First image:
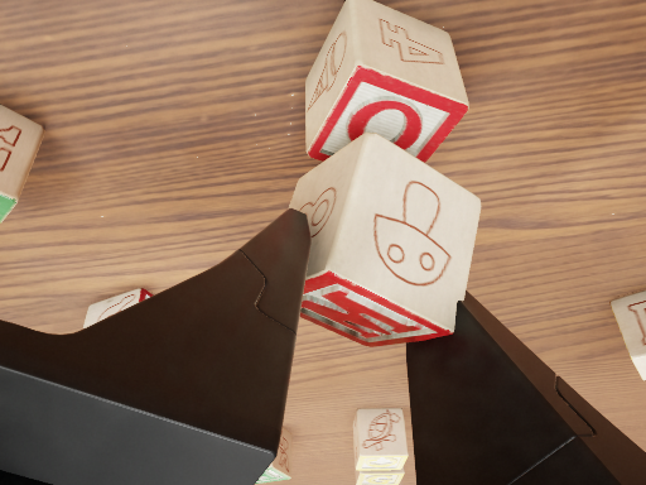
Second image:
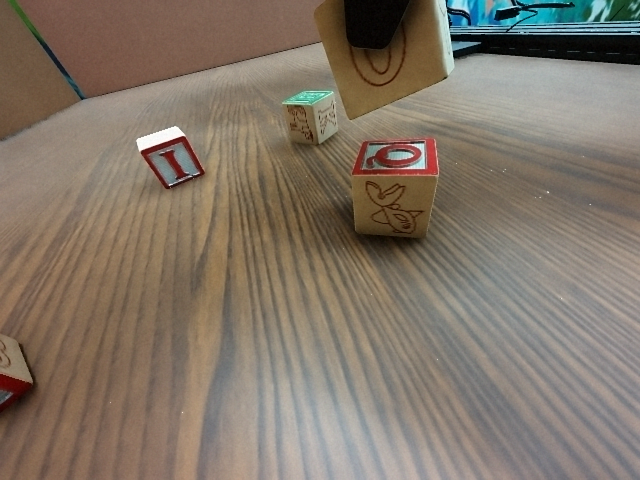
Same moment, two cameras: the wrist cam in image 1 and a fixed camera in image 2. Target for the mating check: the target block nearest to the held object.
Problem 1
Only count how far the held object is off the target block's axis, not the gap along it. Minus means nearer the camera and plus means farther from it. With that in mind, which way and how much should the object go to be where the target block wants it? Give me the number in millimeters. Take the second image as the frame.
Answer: -2.4 mm
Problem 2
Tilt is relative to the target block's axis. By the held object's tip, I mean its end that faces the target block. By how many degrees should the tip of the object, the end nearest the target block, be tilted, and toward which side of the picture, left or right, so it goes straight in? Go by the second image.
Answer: 18° to the left
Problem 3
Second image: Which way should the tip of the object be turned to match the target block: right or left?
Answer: Left
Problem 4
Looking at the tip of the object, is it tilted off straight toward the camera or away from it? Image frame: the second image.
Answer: Toward
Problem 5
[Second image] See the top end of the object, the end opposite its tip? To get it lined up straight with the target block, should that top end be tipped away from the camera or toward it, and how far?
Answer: Toward the camera, 11 degrees.
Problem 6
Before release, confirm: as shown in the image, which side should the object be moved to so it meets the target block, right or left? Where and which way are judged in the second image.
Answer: Left
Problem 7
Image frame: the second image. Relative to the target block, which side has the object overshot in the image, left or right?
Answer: Right
